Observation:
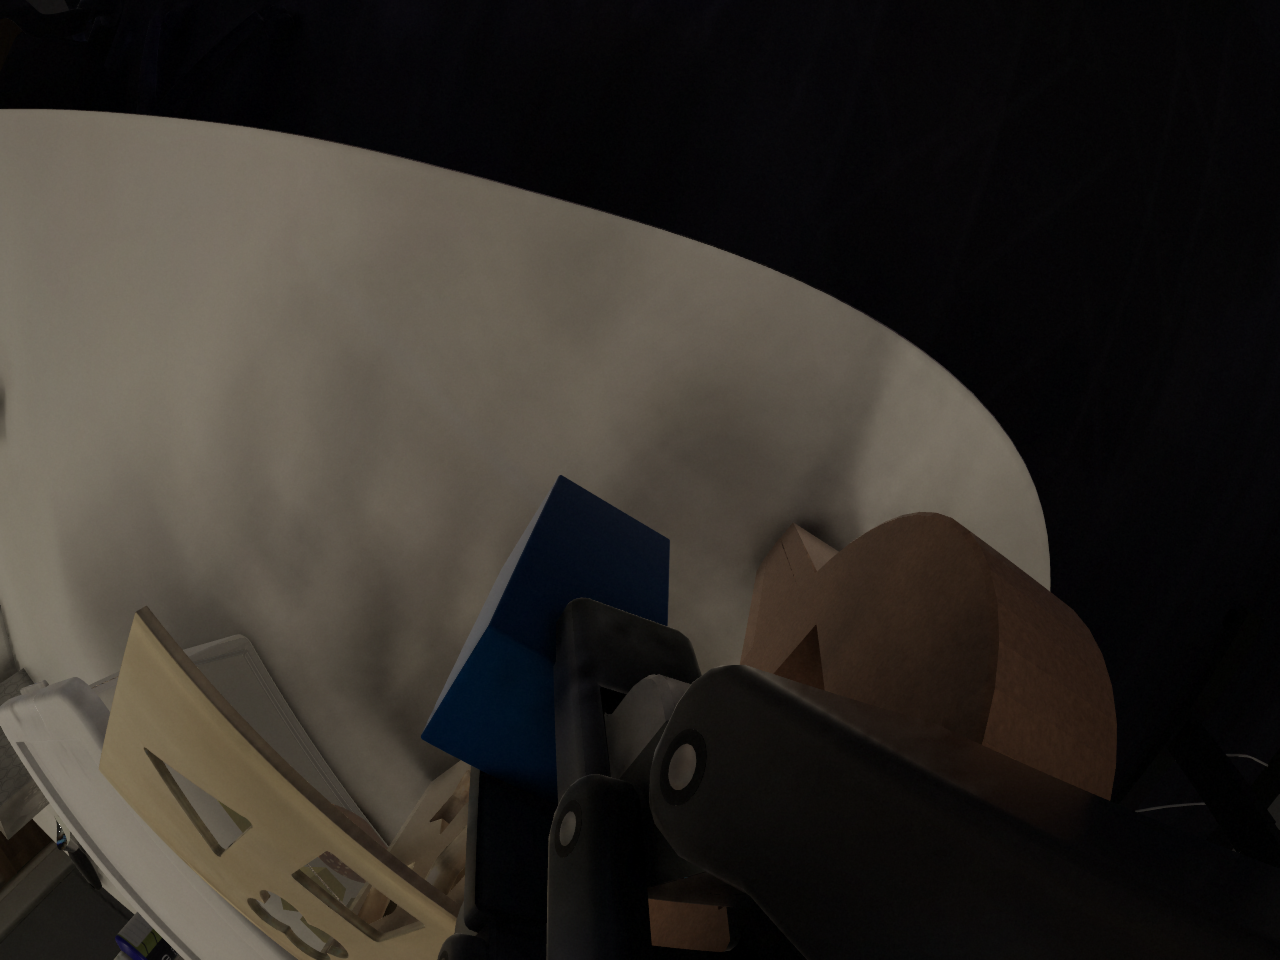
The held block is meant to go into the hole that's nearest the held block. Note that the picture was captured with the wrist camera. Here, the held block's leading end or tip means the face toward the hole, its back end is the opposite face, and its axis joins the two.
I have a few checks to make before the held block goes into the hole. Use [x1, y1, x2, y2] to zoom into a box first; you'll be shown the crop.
[210, 250, 920, 960]
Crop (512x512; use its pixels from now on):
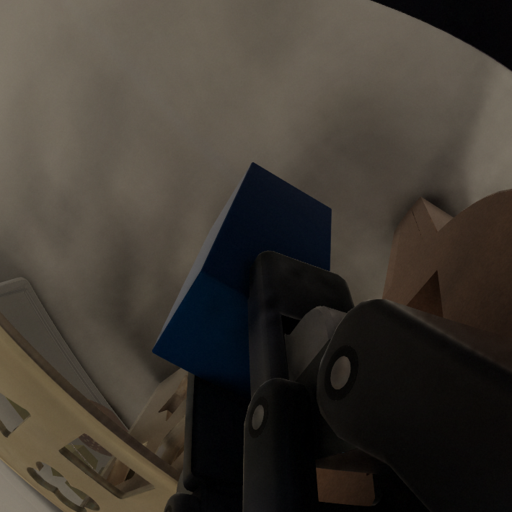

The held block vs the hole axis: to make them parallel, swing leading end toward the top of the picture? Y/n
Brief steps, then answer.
Leading end at (301, 296)
20 mm back along its center line: (237, 261)
If it were straight, that would be at (238, 258)
The difference has a component of 3.6 px toward the bottom of the picture
At about 3.71 px/mm, that's 3.6 / 3.71 = 1.0 mm
Its back end leans asin(1.0 / 20) = 3° that way, so its leading end points toward the top of the picture
Answer: No

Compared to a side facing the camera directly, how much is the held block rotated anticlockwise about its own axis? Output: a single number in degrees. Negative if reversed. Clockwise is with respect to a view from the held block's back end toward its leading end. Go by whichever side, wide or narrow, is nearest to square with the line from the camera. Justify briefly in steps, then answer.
Across its leading end, its midline runs from (275, 328) to (331, 260)
Square to the camera, that would run from (276, 343) to (326, 250)
So it's rolled about 35° clockwise
Answer: -35

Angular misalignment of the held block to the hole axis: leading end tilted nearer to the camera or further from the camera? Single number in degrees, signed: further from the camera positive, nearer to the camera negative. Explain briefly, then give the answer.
If it were straight, the held block would be seen about 82° from end-on
It's seen about 74° from end-on
Its back end leans 82 - 74 = 8° nearer to the camera, so its leading end points further from the camera
Answer: 8

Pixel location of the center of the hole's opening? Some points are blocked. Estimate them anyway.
(408, 363)

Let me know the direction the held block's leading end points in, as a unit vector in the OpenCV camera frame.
[0.84, 0.51, 0.15]

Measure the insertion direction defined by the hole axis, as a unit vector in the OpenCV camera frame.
[0.85, 0.53, 0.00]

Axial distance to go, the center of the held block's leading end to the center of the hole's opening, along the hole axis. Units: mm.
37.1 mm

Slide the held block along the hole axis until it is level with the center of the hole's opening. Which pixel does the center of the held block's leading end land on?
(411, 358)
